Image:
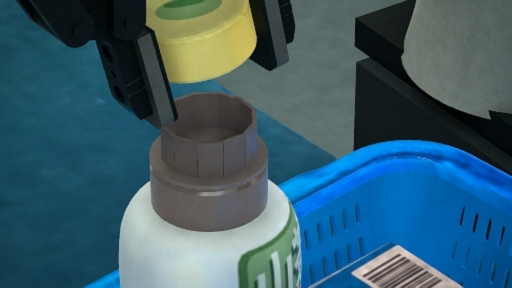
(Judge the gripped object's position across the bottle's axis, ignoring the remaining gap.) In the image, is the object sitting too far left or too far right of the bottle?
Left

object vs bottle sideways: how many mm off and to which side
2.7 mm, left

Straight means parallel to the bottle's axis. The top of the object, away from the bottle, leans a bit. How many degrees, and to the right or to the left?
11° to the left

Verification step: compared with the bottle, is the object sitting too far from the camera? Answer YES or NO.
NO
